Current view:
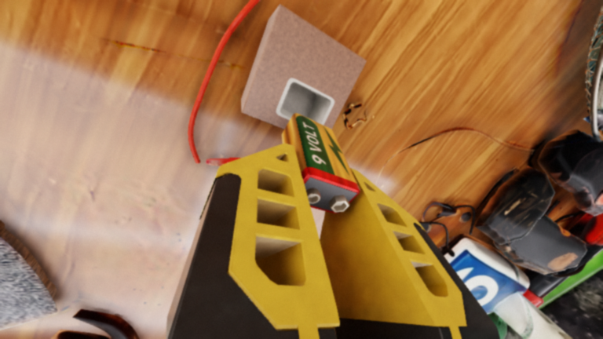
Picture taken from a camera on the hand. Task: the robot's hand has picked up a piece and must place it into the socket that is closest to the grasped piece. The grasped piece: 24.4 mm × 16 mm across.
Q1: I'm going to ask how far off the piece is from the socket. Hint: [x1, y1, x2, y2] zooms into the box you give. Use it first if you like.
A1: [250, 50, 460, 260]
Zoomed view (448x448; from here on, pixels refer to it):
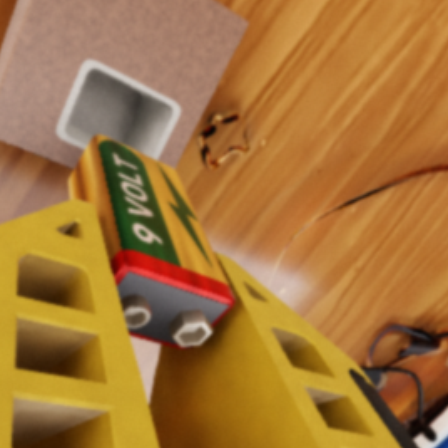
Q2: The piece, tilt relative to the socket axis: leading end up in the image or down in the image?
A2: up
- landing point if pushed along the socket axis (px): [99, 152]
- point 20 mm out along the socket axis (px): [141, 136]
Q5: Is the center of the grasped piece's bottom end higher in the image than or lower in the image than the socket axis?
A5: lower
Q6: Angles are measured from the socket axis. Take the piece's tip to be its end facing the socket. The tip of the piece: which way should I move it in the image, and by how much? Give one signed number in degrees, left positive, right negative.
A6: 7°
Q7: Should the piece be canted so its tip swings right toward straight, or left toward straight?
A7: Left
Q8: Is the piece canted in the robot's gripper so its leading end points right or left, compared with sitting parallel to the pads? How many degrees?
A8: 0°
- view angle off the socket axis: 19°
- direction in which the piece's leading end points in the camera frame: [-0.13, -0.65, 0.75]
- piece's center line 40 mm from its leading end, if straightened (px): [186, 246]
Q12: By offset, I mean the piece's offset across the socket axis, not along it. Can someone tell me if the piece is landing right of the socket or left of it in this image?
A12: It's landing left of it.
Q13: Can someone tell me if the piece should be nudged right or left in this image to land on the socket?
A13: It should be nudged right.
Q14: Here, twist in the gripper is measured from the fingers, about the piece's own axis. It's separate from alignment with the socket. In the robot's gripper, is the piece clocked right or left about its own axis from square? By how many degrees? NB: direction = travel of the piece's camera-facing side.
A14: right, 2°
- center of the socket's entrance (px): [120, 120]
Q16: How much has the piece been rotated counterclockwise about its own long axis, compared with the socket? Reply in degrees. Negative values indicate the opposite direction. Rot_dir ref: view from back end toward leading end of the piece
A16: -1
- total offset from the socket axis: 10.7 mm
